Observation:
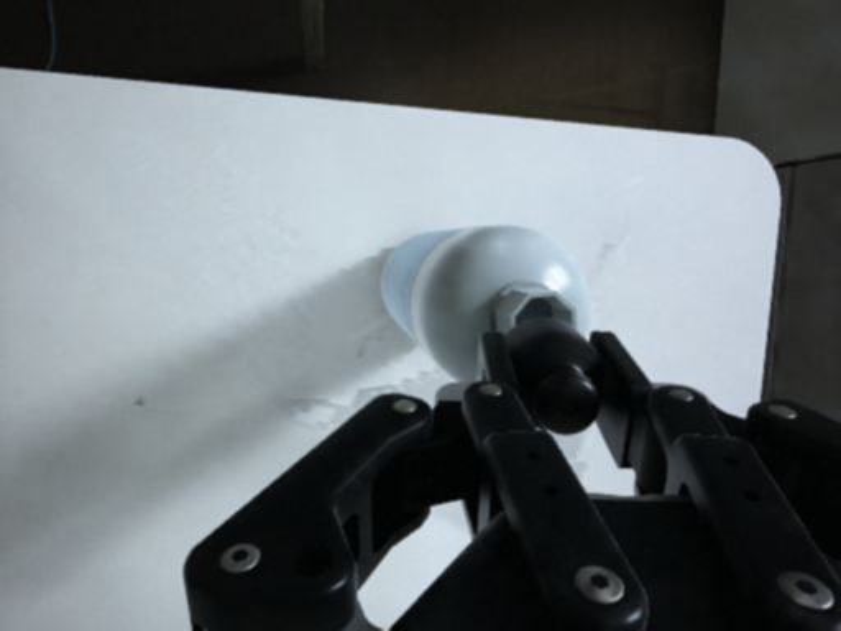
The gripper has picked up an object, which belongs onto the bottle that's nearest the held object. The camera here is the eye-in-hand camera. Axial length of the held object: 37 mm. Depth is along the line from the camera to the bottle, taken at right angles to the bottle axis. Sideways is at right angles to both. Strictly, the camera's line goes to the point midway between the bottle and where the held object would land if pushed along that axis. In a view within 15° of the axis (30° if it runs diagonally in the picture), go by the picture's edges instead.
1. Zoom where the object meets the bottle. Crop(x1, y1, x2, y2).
crop(400, 240, 650, 490)
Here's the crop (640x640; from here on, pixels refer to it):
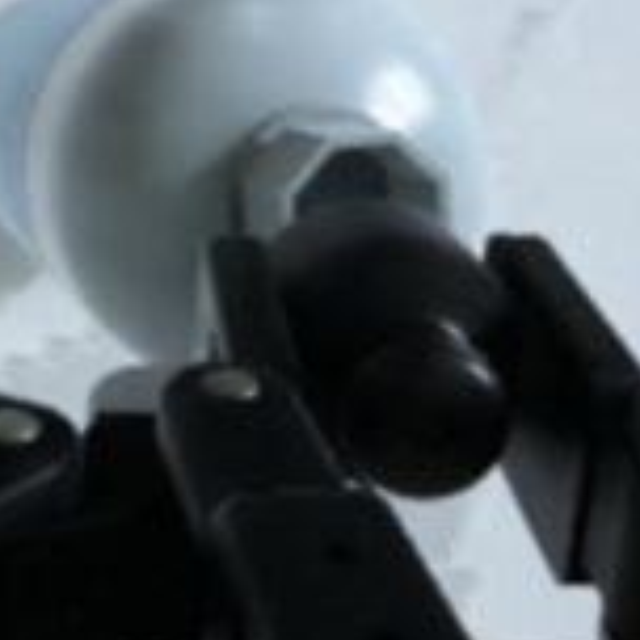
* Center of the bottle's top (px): (367, 221)
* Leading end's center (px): (359, 310)
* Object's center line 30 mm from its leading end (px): (416, 405)
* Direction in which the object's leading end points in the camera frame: [0.02, -0.23, 0.97]
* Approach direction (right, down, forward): [-0.16, -0.12, 0.98]
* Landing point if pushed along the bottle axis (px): (338, 298)
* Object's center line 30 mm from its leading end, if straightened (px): (473, 371)

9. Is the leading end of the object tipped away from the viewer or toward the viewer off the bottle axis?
Away

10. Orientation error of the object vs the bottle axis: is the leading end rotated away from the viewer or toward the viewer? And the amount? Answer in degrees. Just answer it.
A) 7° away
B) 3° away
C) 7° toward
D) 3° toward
A

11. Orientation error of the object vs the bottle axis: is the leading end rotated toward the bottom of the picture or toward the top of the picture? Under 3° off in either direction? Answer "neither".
Up

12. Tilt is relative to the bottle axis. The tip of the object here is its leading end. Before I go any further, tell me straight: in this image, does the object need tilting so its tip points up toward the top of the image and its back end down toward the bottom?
No
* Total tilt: 12°
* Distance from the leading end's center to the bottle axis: 9.9 mm
